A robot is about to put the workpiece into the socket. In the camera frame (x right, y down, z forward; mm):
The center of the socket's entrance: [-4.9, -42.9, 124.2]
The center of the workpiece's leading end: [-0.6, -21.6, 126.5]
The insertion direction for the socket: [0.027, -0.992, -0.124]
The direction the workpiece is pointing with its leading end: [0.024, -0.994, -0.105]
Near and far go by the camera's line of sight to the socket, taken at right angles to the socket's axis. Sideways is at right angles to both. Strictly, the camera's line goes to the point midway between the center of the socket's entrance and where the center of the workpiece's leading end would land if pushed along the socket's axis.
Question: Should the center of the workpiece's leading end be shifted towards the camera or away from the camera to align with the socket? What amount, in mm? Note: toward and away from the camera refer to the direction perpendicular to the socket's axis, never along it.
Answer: 0 mm
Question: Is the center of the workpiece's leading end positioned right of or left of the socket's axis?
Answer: Right
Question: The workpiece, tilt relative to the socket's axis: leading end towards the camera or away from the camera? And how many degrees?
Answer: Away, 1.1°
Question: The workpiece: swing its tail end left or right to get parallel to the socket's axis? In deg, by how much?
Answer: Left, 0.1°
